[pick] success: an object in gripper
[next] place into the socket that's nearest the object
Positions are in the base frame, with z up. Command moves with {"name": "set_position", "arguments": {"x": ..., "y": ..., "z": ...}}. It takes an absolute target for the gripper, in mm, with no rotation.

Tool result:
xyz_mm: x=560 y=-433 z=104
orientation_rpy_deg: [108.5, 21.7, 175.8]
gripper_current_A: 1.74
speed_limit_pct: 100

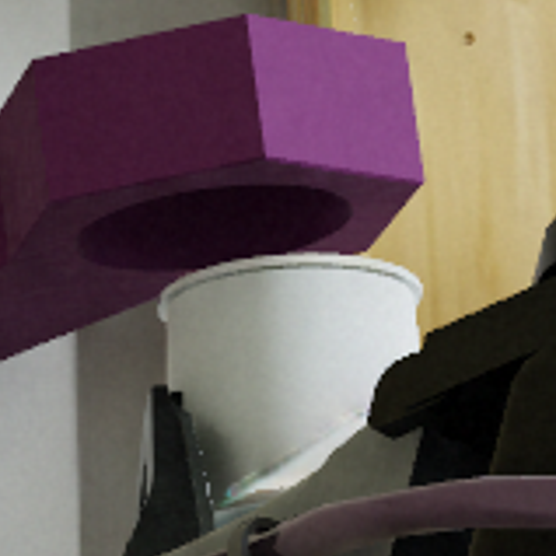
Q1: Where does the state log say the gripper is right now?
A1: x=560 y=-433 z=104
